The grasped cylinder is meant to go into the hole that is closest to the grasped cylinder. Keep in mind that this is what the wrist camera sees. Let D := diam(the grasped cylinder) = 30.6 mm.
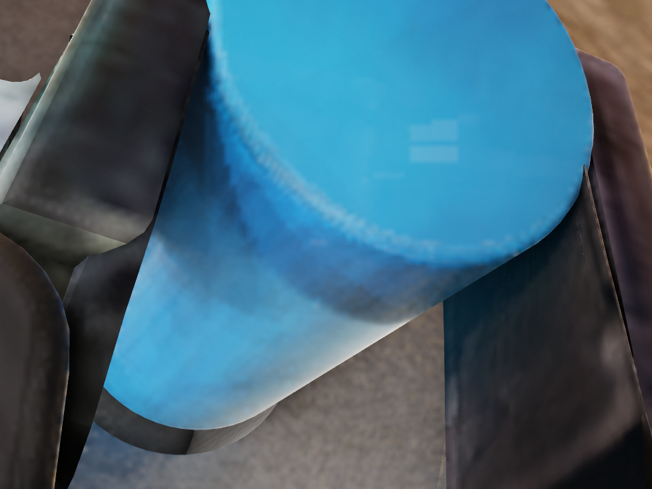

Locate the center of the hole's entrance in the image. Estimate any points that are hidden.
[180, 324]

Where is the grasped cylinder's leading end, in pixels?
[198, 307]

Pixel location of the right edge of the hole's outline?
[295, 348]

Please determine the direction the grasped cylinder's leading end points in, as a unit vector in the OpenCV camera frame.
[-0.42, 0.42, 0.80]

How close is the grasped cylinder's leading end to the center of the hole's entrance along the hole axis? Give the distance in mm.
2.4 mm

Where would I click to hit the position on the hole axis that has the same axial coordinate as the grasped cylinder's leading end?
[187, 317]

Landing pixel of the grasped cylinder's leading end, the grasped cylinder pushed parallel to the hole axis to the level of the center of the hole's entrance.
[191, 313]

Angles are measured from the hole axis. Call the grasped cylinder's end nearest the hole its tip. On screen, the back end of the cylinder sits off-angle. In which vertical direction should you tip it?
Up

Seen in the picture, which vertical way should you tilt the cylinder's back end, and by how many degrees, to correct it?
Up, 5°

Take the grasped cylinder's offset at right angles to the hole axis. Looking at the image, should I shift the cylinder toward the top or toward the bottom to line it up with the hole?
Shift it toward the bottom of the image.

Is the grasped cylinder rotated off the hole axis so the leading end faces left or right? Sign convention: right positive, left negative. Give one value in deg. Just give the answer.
+6

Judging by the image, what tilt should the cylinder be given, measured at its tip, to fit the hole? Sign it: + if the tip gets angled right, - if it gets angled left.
-6°

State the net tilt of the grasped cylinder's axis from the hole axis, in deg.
7
